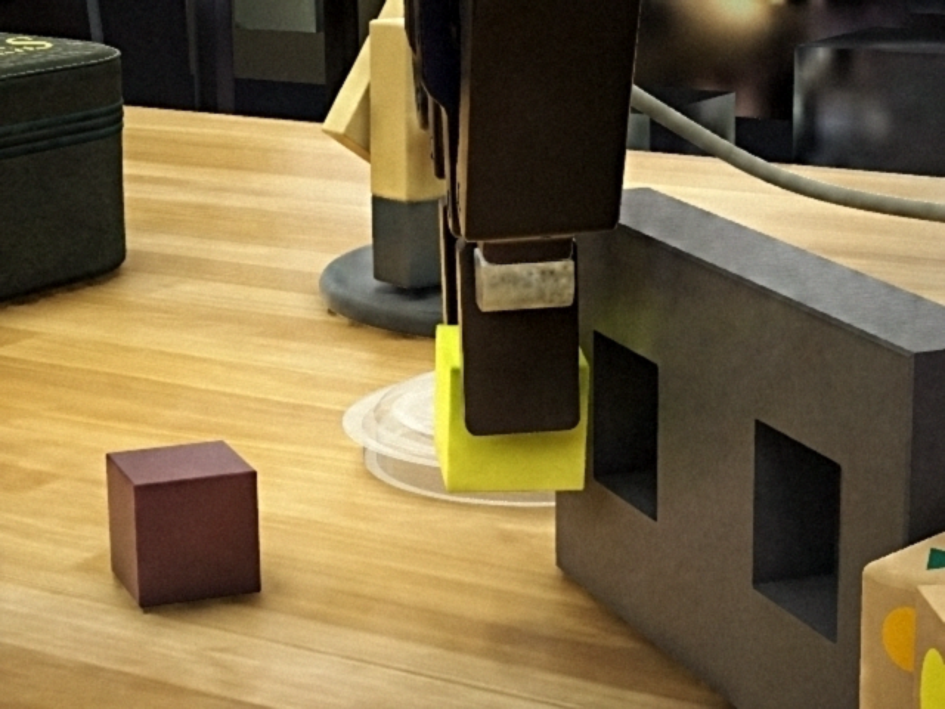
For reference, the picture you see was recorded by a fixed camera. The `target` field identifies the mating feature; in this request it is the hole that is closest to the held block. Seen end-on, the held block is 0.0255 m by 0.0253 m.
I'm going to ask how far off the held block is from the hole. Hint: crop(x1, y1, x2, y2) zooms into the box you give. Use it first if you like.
crop(390, 240, 760, 610)
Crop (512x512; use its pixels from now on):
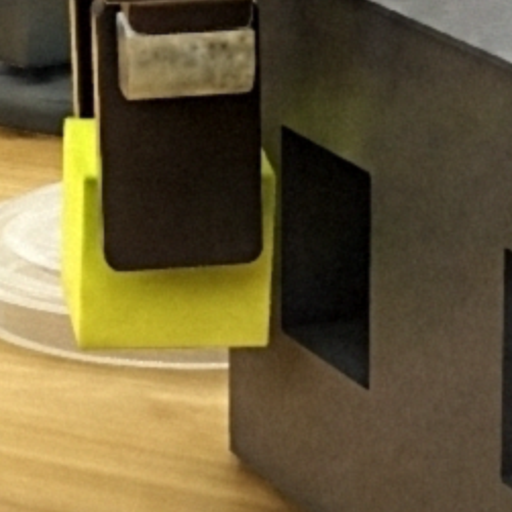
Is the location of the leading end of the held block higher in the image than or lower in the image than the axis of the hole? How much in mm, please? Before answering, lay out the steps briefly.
Leading end at (258, 229), hole at (324, 255)
Gap along the axis ≈ 4.6 mm
Pushed straight in, it lands at (288, 225)
Its miss has a component of 33.1 px toward the top of the picture
Scale that way ≈ 7.16 px/mm
Offset = 33.1 / 7.16 = 4.6 mm
Answer: 4.6 mm higher
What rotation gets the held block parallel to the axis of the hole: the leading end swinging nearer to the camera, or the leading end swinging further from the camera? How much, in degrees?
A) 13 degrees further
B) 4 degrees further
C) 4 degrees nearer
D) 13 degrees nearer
A
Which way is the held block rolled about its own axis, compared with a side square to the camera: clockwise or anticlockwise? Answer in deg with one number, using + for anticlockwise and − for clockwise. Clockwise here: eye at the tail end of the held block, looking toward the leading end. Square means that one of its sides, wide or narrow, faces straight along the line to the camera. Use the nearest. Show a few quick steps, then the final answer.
Across its leading end, its midline runs from (254, 313) to (262, 143)
Square to the camera, that would run from (259, 319) to (256, 138)
So it's rolled about 21° clockwise
Answer: -21
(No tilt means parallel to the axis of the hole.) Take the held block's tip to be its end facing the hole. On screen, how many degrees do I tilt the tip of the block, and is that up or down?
5°, up
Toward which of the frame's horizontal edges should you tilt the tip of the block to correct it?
Toward the top edge
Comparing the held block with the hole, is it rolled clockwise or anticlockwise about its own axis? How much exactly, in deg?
6 degrees clockwise
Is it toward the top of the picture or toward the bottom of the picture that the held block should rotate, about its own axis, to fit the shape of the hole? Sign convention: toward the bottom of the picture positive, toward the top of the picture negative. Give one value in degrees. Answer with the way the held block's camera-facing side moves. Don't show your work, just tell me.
-6
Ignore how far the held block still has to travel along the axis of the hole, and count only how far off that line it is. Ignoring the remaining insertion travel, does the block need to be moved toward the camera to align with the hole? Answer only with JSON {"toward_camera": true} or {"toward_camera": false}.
{"toward_camera": true}
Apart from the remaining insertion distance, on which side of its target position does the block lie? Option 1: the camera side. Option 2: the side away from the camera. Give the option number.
2
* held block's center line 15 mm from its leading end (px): (152, 230)
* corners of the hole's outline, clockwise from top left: (280, 124), (370, 173), (369, 391), (280, 331)
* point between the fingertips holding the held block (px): (173, 216)
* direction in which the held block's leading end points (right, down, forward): [0.99, -0.01, 0.12]
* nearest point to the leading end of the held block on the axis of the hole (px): (293, 258)
